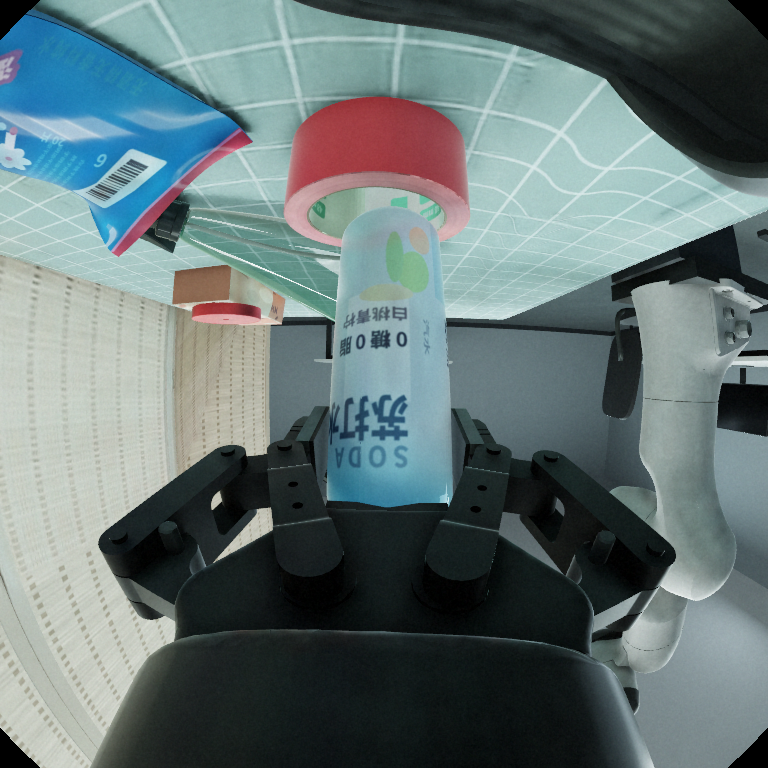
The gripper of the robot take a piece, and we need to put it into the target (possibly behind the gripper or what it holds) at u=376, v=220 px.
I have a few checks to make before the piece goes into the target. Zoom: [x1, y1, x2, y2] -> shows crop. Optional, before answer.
[160, 80, 630, 550]
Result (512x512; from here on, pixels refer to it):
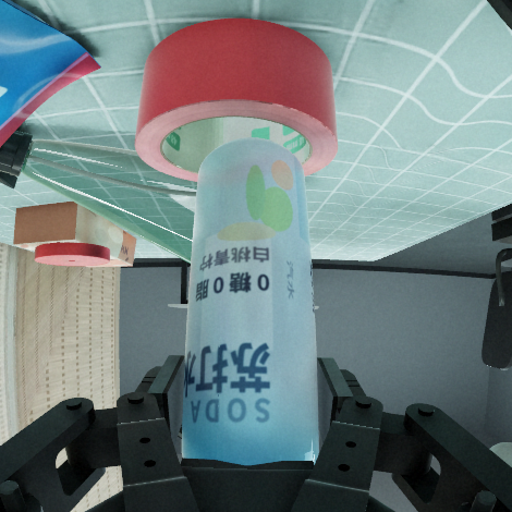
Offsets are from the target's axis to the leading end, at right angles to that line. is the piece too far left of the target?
no
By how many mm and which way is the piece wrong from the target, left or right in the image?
8 mm right
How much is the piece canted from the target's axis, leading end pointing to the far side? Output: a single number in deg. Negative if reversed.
+19
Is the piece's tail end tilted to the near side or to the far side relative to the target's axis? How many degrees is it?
19° to the near side
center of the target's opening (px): (236, 152)
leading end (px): (251, 166)
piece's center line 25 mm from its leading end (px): (251, 206)
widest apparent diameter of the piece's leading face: 89 px
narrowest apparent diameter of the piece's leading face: 57 px
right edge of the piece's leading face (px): (295, 168)
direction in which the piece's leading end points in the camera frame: [0.01, -0.96, 0.29]
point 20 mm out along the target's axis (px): (235, 188)
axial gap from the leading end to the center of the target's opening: 8 mm
